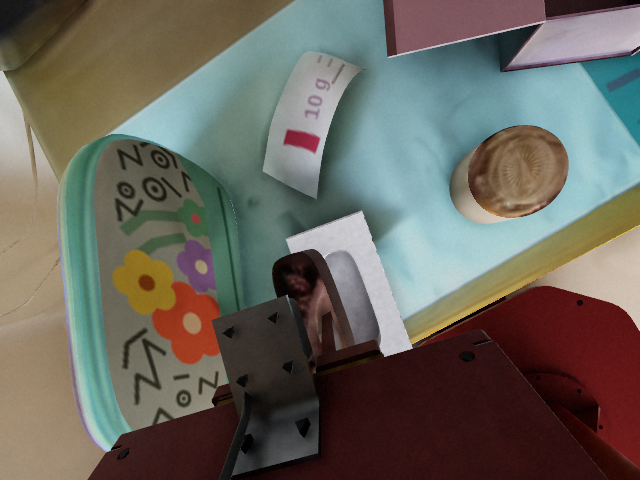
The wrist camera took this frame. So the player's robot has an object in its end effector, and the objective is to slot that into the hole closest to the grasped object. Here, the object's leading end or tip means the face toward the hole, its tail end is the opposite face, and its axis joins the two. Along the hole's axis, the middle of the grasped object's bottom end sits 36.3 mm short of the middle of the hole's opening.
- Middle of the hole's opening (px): (350, 301)
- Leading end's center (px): (321, 308)
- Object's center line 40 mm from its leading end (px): (311, 325)
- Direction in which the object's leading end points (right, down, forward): [0.15, -0.02, 0.99]
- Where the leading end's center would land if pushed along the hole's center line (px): (327, 298)
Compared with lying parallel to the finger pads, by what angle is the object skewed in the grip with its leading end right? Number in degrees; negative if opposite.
2
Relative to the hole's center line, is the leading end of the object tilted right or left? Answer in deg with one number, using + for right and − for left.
2
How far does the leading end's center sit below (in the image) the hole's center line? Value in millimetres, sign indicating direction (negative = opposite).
-1.9
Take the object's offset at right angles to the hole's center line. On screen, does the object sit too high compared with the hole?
Yes
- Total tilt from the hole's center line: 2°
